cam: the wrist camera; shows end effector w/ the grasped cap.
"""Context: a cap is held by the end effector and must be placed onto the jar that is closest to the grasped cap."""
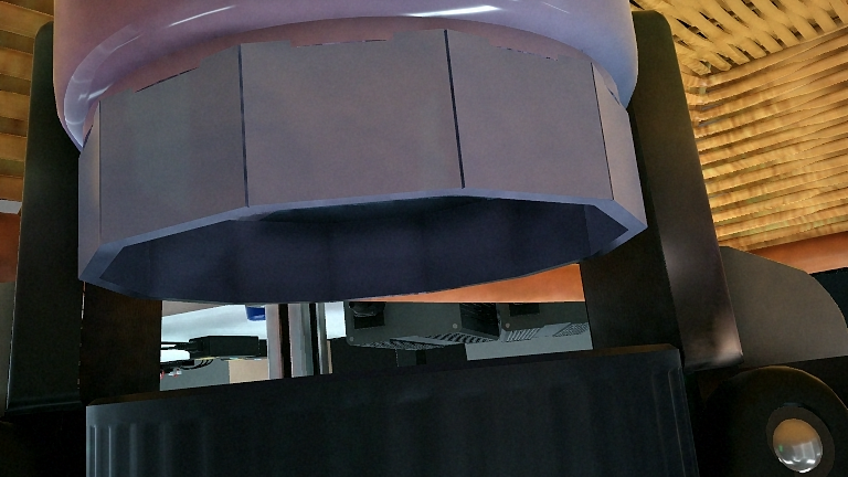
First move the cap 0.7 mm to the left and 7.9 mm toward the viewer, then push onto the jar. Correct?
Yes. It's already straight, so go ahead.

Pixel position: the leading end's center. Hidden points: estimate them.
(390, 371)

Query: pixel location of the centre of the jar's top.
(372, 267)

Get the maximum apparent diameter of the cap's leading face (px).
594 px

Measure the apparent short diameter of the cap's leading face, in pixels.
8 px

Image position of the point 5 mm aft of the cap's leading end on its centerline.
(394, 426)

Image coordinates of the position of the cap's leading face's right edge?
(655, 346)

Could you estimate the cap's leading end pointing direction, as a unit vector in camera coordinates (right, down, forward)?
[-0.09, -0.98, 0.19]

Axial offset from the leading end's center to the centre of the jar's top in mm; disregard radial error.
8.8 mm

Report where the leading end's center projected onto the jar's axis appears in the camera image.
(381, 370)

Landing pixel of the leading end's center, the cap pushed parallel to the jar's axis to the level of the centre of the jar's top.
(381, 280)
